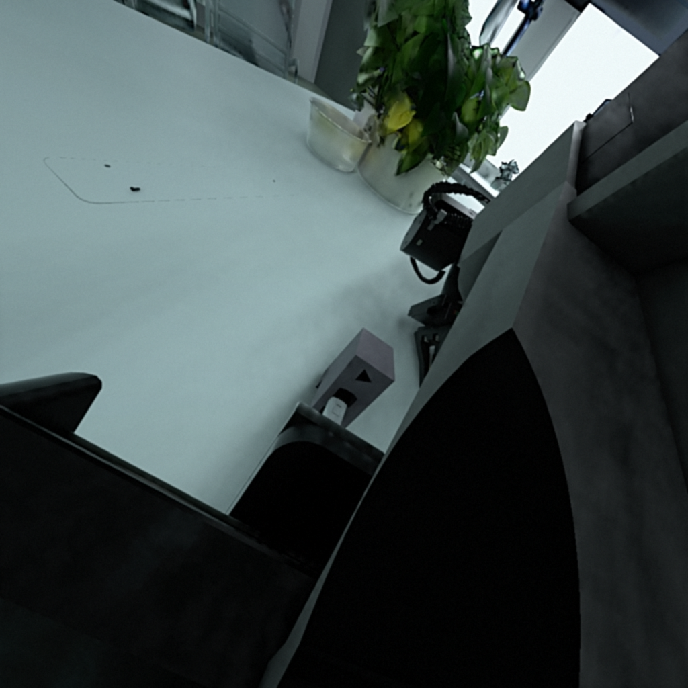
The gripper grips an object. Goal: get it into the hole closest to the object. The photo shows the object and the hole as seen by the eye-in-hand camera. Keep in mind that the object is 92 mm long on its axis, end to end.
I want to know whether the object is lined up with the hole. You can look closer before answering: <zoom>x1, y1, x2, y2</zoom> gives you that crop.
<zoom>290, 350, 390, 450</zoom>
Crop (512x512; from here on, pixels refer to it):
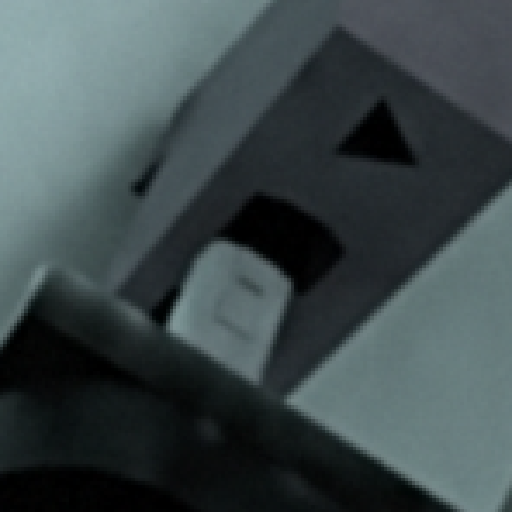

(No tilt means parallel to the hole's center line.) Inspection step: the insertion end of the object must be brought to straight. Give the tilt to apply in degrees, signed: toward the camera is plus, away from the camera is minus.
-12°

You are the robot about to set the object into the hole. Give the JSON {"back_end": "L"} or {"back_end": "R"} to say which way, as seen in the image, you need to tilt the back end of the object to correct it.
{"back_end": "R"}

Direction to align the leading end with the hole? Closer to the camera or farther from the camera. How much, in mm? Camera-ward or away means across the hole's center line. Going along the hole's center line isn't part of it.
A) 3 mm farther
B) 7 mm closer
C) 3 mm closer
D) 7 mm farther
C

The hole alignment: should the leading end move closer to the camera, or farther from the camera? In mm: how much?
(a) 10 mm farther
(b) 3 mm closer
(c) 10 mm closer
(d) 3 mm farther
b
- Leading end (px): (245,272)
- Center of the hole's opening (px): (282,243)
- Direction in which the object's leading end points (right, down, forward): [0.29, -0.58, 0.76]
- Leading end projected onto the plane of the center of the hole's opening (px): (251,252)
